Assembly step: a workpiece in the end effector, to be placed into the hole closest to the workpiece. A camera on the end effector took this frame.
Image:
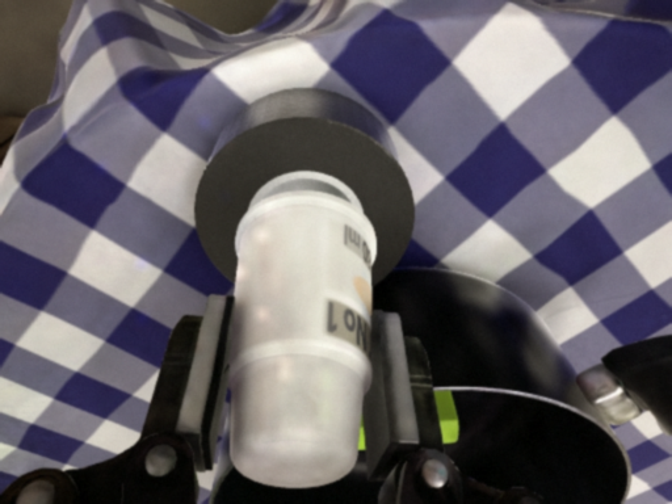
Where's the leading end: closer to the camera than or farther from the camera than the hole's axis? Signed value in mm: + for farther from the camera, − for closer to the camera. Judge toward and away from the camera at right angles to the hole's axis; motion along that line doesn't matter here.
-33.8
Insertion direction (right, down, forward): [-0.04, -0.57, 0.82]
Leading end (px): (306, 244)

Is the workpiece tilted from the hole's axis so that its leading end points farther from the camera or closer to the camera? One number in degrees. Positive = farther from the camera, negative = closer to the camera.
-11

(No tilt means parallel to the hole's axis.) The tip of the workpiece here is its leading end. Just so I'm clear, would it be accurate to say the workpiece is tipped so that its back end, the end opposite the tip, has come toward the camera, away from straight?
No
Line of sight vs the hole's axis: 32°
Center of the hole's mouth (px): (306, 225)
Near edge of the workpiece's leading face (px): (307, 188)
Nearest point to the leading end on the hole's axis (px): (304, 320)
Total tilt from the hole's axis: 11°
